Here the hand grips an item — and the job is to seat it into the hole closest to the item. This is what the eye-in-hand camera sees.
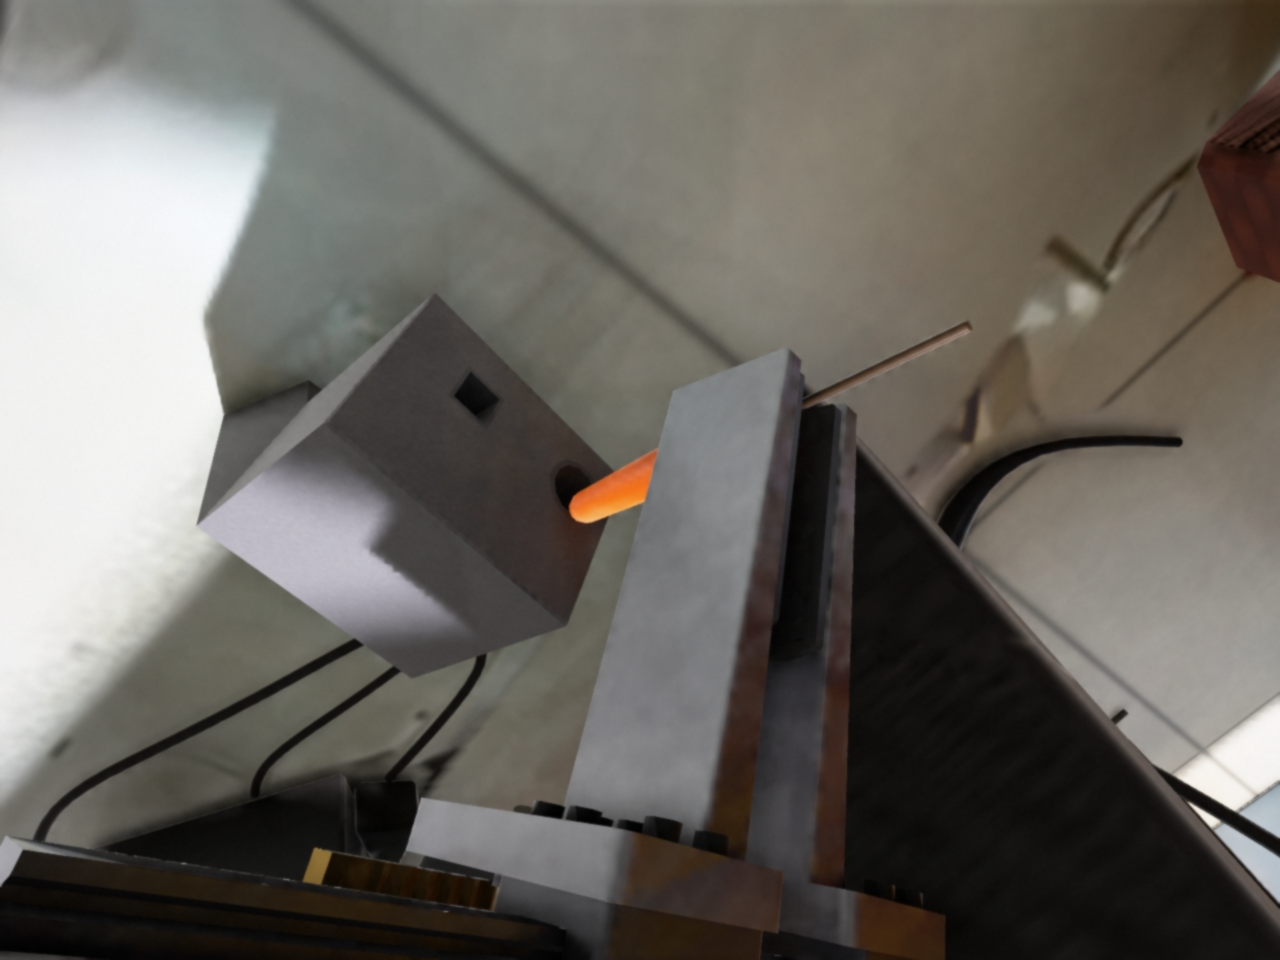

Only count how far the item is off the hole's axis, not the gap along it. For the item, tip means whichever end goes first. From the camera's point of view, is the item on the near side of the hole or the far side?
The near side.
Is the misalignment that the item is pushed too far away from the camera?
No
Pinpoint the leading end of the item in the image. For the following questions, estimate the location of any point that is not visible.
(577, 510)
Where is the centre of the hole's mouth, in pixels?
(575, 491)
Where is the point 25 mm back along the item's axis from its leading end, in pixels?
(665, 469)
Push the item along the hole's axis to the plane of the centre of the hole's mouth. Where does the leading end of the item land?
(572, 513)
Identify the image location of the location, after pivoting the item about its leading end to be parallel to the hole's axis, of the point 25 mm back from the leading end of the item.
(665, 469)
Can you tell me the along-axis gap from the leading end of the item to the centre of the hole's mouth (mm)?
2
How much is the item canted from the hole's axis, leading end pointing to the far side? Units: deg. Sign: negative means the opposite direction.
0
